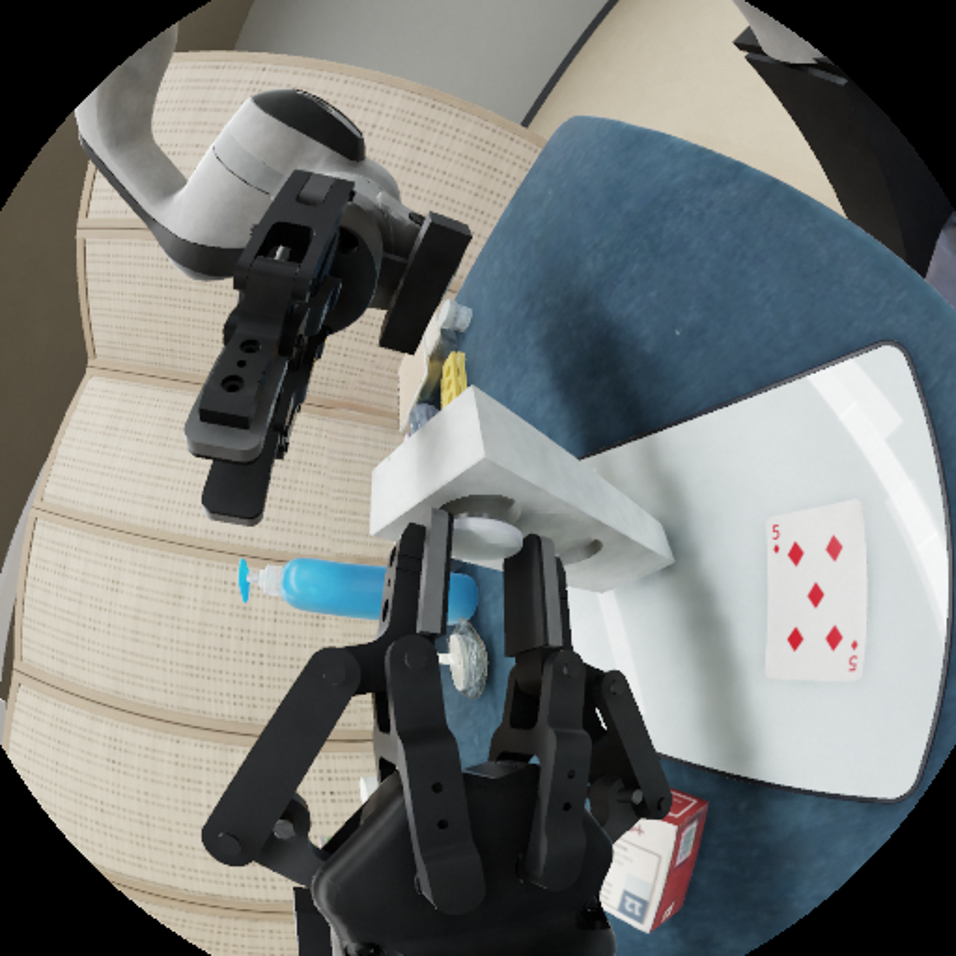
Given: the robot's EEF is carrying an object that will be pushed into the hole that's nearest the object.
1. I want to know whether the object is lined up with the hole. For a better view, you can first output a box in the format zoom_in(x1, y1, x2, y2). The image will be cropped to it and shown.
zoom_in(370, 400, 560, 590)
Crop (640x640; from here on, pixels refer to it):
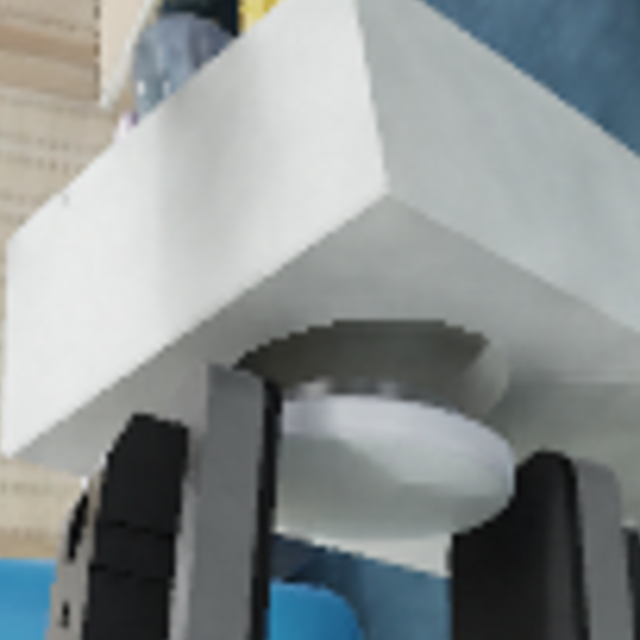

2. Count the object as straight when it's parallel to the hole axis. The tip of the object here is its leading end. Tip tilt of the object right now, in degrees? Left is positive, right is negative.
-10°

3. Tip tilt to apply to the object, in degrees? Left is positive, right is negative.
+10°

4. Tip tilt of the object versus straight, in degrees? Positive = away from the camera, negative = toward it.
-4°

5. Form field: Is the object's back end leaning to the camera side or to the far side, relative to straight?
The back end leans 4° to the far side.
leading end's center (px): (364, 419)
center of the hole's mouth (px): (359, 398)
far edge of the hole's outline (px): (368, 462)
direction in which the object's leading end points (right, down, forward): [0.05, -0.86, 0.50]
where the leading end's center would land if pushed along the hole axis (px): (360, 390)
